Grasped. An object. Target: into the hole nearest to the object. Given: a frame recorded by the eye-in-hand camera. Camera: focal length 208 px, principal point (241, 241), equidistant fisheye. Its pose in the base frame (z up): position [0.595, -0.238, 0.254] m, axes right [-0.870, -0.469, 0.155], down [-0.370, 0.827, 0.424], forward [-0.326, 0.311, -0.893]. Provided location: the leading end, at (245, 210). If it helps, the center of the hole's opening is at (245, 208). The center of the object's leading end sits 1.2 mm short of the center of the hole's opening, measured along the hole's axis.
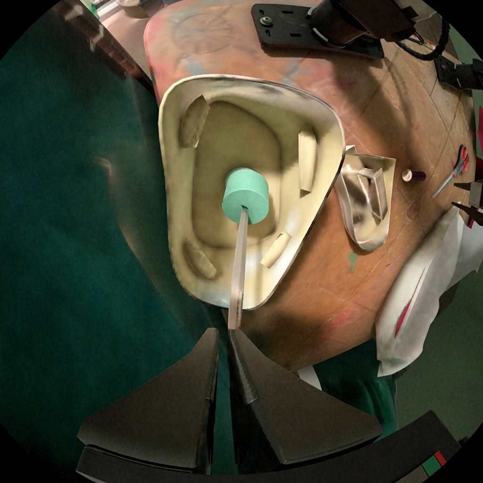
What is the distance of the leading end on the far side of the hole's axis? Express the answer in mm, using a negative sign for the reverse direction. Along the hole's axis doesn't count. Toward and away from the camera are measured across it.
+2

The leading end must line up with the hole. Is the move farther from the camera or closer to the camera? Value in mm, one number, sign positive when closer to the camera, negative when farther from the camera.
+2

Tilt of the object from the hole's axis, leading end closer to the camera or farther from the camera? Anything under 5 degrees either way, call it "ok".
farther

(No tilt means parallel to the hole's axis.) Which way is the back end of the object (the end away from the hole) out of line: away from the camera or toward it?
Toward it

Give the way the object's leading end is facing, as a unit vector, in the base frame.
[-0.08, -0.30, -0.95]

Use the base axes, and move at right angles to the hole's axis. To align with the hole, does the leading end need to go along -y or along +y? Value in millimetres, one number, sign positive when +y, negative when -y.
-1

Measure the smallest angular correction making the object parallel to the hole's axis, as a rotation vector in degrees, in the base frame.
[-11, -4, 2]

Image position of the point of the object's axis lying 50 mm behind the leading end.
(242, 243)

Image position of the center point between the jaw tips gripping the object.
(223, 338)

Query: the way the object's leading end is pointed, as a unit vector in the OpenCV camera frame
[0.06, -0.62, 0.78]

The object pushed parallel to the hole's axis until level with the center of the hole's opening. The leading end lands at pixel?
(245, 209)
